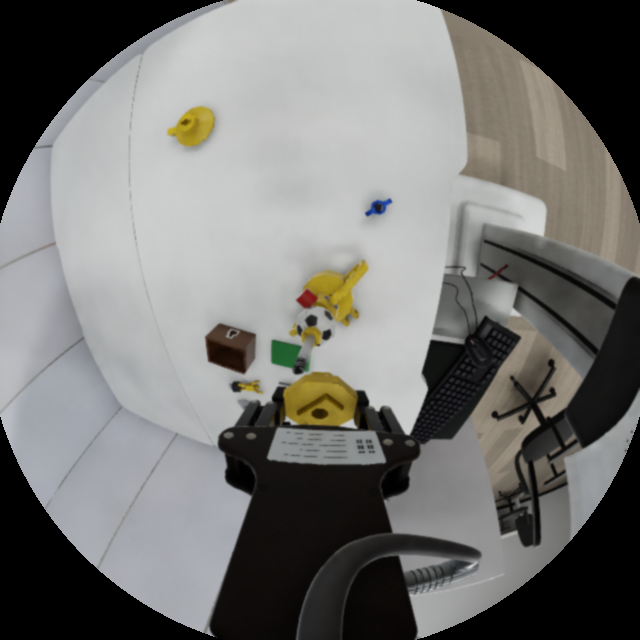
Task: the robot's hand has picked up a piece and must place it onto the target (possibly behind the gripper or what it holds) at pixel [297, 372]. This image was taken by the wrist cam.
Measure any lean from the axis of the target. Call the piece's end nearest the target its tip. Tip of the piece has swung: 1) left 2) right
1
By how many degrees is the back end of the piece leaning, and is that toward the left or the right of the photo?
9°, toward the right.
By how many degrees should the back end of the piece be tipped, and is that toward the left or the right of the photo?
9°, toward the left.
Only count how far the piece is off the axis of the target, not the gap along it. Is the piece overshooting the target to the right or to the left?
right
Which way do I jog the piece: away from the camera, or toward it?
away
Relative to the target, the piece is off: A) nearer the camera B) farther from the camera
A
